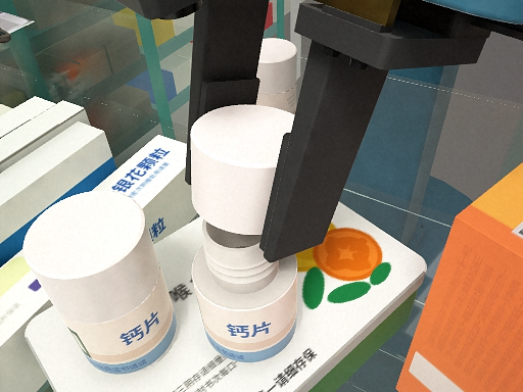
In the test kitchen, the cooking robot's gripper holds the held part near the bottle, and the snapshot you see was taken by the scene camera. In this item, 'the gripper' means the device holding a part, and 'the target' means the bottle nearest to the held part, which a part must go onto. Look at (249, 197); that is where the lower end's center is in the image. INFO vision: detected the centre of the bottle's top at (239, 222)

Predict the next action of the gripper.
Tilt the part's top 7° left and 6° closer to the camera, pivoting on its lower end. Shift the part 4.2 mm left and 7.9 mm closer to the camera. Then push it straight on.
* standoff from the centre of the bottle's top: 3.8 mm
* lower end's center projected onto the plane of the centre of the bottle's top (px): (250, 205)
